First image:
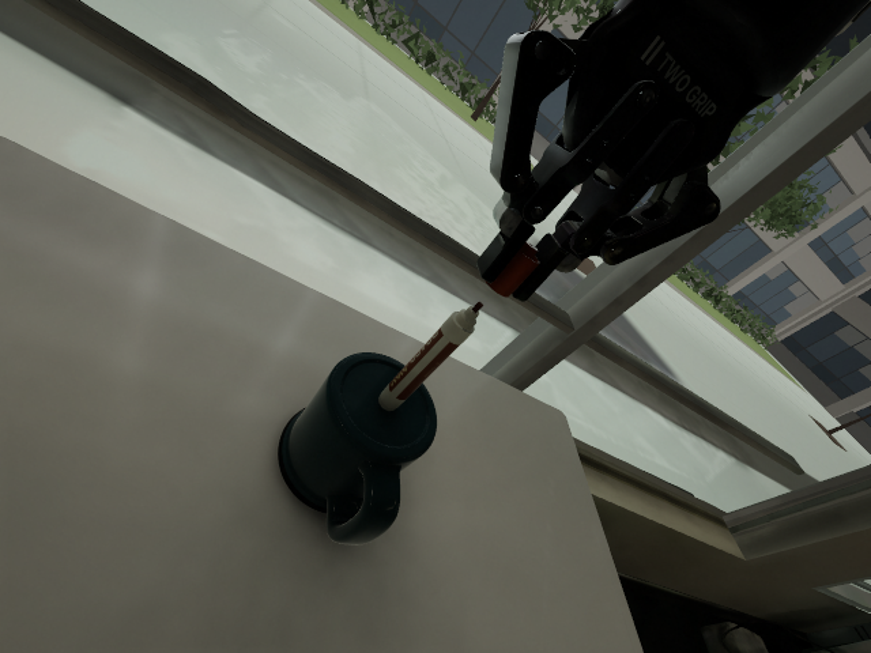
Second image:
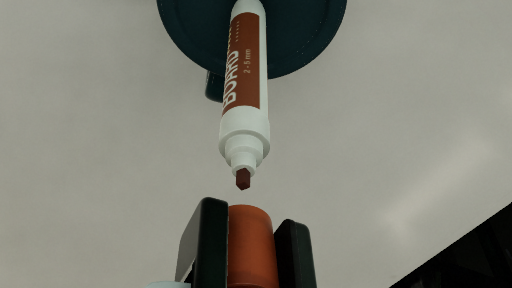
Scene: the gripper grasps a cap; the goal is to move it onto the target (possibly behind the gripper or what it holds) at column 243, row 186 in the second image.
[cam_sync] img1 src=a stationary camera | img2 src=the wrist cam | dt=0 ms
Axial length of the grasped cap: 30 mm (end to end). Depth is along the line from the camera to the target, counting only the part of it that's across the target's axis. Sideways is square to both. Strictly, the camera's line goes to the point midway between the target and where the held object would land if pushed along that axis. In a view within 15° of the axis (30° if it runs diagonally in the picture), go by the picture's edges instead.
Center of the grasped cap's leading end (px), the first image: (496, 286)
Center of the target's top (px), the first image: (480, 303)
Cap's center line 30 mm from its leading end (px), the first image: (531, 245)
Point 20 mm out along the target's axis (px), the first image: (503, 280)
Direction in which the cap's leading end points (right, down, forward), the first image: [-0.56, 0.69, 0.46]
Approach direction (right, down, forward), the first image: [-0.57, 0.63, 0.53]
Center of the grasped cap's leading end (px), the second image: (241, 224)
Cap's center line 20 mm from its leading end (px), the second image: (241, 285)
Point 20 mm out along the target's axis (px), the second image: (241, 241)
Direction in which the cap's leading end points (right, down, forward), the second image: [-0.03, -0.64, 0.77]
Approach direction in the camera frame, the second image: [0.00, -0.71, 0.71]
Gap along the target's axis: 14.5 mm
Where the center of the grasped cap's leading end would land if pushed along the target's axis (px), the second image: (242, 186)
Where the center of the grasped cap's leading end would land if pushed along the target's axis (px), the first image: (480, 303)
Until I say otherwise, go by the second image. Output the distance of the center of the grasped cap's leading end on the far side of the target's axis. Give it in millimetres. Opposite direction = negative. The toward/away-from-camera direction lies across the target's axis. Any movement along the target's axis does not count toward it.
-0.1
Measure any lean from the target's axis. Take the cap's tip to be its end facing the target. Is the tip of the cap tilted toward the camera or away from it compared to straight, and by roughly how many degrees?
Away from the camera, 5°
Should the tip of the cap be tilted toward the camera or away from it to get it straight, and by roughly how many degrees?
Toward the camera, 5°
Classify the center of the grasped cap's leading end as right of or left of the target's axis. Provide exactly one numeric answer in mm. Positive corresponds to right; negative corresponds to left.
-0.2
